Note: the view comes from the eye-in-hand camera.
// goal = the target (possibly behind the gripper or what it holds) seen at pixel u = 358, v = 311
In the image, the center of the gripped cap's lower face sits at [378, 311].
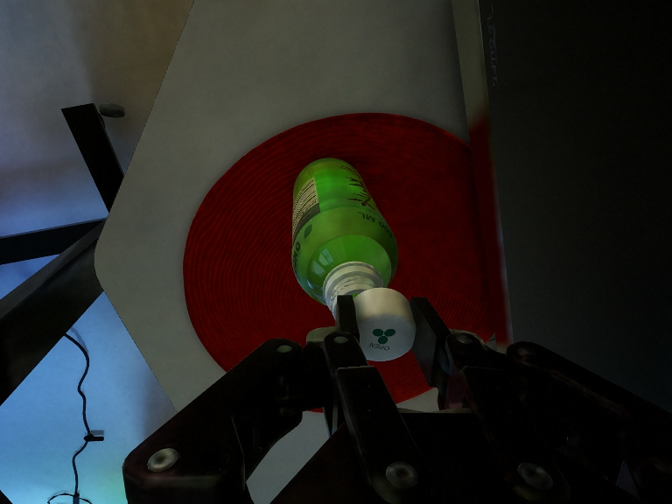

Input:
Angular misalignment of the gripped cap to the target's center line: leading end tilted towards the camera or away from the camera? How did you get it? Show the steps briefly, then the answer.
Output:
If it were straight, the gripped cap would be seen about 37° from end-on
It's seen about 42° from end-on
Its rear end leans 42 - 37 = 5° away from the camera, so its leading end points towards the camera
=> Towards
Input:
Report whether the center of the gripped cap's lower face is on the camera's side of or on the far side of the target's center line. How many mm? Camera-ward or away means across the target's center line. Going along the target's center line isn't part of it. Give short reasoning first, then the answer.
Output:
Leading end at [378, 311], target at [358, 311]
Gap along the axis ≈ 5.5 mm
Pushed straight on, it lands at [376, 305]
Its miss has a component of 0.9 px towards the camera
Scale that way ≈ 1.71 px/mm
Offset = 0.9 / 1.71 = 0.5 mm
=> Camera's side, 0.5 mm
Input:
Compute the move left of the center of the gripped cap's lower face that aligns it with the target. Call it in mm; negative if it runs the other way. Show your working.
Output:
Leading end at [378, 311], target at [358, 311]
Gap along the axis ≈ 5.5 mm
Pushed straight on, it lands at [376, 305]
Its miss has a component of 18.1 px right
Scale that way ≈ 2.08 px/mm
Offset = 18.1 / 2.08 = 8.7 mm
=> 8.7
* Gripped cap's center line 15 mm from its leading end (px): [382, 334]
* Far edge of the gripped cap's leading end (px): [384, 334]
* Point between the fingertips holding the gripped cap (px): [379, 316]
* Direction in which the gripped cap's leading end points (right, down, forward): [-0.03, -0.53, 0.85]
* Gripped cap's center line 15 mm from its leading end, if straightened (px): [384, 331]
